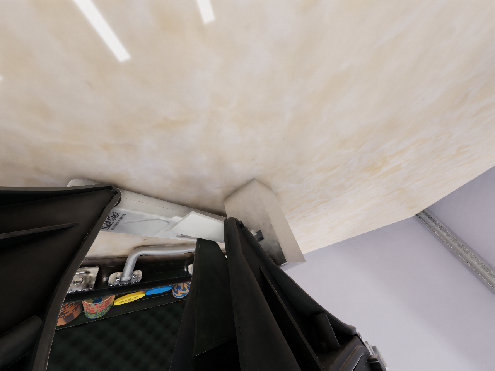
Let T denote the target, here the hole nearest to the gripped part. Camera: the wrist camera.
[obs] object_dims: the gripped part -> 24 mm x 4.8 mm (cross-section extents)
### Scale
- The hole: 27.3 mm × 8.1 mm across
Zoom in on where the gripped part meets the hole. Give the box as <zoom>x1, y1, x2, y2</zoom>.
<zoom>150, 170, 290, 310</zoom>
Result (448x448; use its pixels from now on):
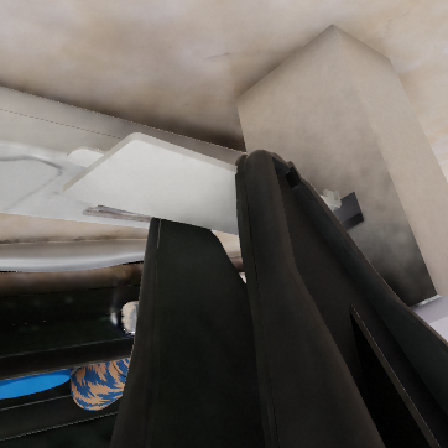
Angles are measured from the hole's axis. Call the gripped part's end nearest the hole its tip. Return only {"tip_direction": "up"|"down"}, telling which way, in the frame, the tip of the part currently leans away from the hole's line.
{"tip_direction": "down"}
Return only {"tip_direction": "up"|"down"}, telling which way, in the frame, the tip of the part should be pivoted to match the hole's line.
{"tip_direction": "up"}
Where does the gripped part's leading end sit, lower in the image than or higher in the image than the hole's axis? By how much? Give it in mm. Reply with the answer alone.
higher, 2 mm
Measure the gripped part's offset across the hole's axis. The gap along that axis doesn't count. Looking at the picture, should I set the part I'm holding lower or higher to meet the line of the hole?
lower
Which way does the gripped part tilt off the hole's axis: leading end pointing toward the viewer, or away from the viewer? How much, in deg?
toward, 1 degree
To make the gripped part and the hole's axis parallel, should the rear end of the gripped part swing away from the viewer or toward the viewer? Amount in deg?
toward, 1 degree
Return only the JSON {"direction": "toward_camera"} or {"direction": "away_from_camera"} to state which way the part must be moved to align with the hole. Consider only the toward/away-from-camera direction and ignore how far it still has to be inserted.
{"direction": "toward_camera"}
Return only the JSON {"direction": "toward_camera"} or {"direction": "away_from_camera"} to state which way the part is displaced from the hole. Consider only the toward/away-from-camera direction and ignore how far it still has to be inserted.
{"direction": "away_from_camera"}
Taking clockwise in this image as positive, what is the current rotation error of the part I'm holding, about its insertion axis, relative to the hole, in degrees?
+2°
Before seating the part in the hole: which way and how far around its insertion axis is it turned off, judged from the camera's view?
clockwise 2°
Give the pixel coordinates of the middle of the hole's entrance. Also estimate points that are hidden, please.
[320, 228]
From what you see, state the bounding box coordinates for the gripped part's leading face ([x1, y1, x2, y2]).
[272, 191, 343, 243]
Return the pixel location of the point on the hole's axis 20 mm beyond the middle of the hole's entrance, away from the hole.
[268, 221]
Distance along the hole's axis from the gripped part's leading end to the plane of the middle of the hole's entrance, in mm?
4 mm
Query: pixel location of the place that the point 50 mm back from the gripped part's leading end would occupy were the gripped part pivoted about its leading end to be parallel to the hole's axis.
[142, 194]
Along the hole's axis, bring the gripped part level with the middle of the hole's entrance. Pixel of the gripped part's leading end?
[315, 219]
